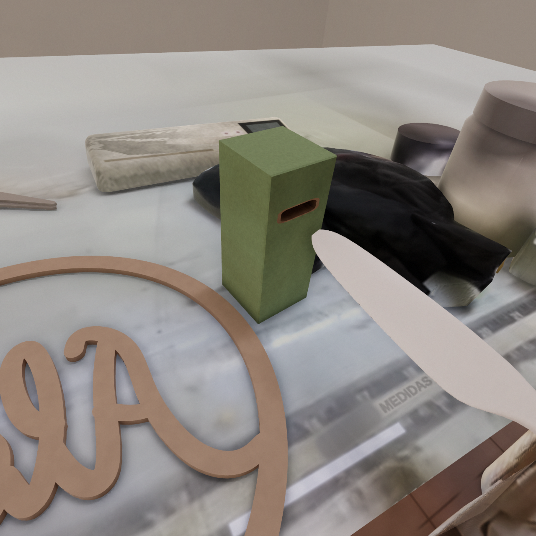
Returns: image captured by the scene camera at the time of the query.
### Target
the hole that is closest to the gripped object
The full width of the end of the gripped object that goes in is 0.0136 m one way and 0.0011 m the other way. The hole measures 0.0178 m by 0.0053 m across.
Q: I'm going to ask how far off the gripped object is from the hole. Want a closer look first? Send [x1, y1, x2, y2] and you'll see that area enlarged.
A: [230, 150, 460, 380]
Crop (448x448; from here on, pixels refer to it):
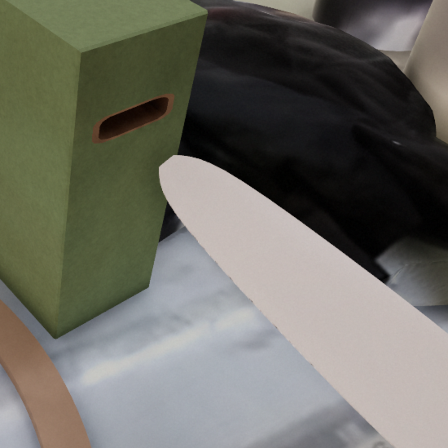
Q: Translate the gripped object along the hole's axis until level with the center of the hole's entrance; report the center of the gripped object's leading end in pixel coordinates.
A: [131, 136]
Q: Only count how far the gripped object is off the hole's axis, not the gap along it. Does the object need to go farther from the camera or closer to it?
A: Closer to the camera, by 2.9 mm.
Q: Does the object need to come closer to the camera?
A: Yes.
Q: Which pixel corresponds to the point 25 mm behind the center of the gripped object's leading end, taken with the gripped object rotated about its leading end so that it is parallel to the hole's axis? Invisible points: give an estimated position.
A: [266, 237]
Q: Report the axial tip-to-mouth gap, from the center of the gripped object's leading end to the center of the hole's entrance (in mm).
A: 10.1
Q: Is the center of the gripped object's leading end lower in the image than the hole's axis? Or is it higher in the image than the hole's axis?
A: Lower
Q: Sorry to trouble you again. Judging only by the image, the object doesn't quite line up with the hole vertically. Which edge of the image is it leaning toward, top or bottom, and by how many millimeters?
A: Bottom, 3.1 mm
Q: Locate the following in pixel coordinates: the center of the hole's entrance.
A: [134, 117]
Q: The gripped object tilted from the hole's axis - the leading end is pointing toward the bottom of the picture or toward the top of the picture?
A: Up
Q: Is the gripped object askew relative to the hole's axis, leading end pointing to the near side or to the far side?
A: Near side
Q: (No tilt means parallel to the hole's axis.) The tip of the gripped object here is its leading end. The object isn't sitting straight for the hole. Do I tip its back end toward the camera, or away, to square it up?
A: Toward
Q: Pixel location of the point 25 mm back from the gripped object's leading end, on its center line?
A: [263, 247]
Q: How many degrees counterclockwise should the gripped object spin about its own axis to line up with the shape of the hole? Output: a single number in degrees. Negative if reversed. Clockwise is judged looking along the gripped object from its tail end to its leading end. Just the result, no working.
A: -25
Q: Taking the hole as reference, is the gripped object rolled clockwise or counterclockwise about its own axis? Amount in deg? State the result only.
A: 25° counterclockwise
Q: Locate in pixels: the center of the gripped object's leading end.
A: [166, 162]
